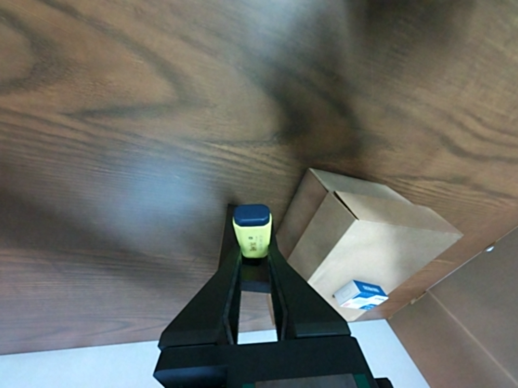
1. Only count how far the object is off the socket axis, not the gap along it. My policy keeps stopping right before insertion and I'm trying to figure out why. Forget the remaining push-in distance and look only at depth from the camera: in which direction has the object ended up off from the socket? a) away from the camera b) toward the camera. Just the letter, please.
a
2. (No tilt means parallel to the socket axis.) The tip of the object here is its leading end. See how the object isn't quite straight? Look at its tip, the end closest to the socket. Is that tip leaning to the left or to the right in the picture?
Right
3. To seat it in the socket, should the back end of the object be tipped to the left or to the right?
right
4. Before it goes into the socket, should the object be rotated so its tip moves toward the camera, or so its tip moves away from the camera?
It should be rotated so its tip moves toward the camera.
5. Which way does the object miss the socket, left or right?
right
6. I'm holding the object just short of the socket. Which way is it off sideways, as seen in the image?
Right.
